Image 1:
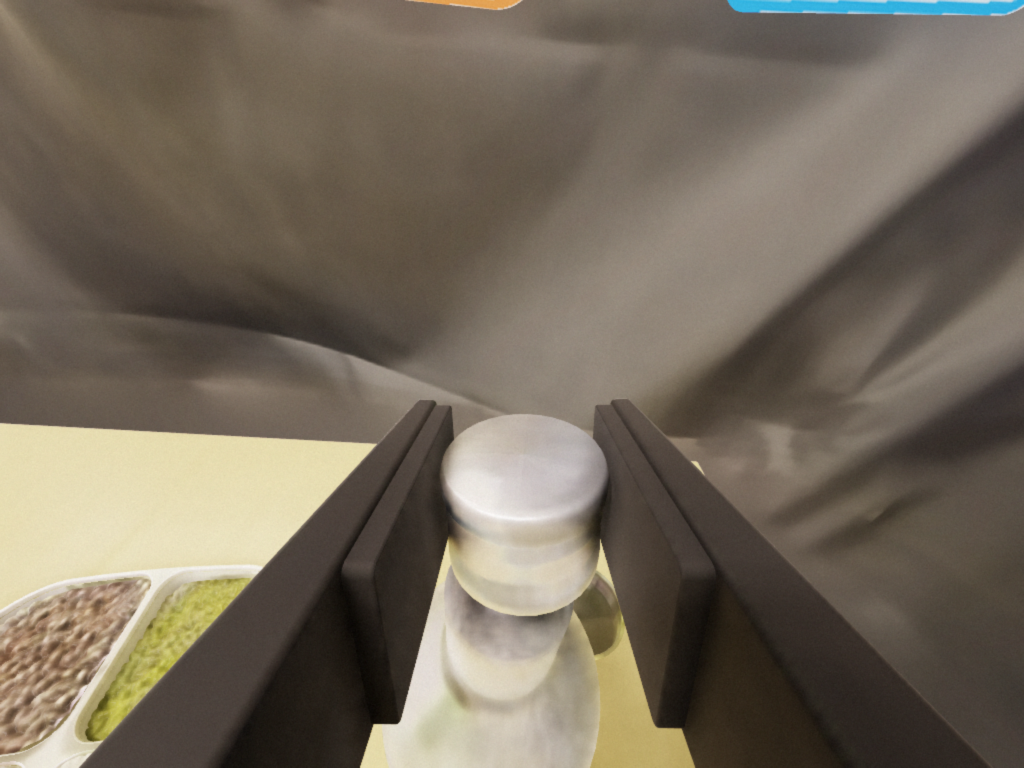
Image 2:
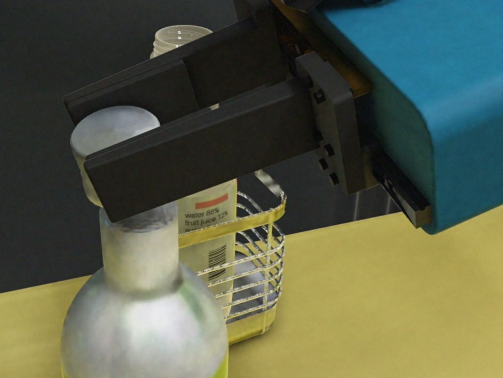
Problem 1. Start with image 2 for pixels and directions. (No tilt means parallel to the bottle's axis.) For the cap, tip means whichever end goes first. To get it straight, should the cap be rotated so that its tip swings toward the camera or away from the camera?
Toward the camera

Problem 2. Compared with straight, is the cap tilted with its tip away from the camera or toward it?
It's tilted with its tip away from the camera.

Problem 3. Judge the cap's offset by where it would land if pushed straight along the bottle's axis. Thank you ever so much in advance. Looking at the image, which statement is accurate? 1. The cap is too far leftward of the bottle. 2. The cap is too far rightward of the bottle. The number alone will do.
1

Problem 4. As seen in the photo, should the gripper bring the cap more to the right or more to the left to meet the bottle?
It should bring it more to the right.

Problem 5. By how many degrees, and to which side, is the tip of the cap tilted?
8.4° to the right

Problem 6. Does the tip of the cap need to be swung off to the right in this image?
No.

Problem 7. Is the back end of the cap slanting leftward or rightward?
It slants leftward.

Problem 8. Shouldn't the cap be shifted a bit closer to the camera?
Yes

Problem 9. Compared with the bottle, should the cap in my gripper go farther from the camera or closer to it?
It should go closer to the camera.
